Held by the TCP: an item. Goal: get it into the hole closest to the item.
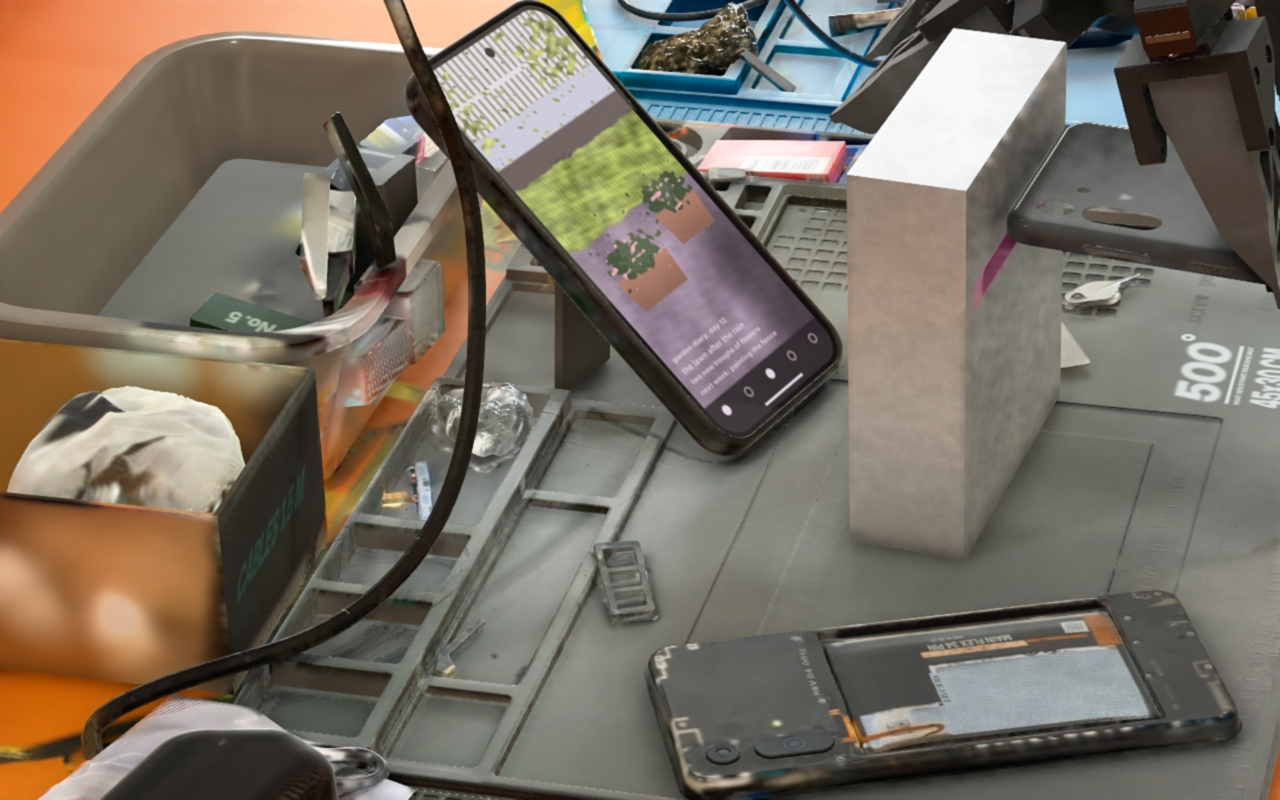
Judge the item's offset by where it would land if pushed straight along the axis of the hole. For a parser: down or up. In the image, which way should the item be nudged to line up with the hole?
down

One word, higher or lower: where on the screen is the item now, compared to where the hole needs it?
higher
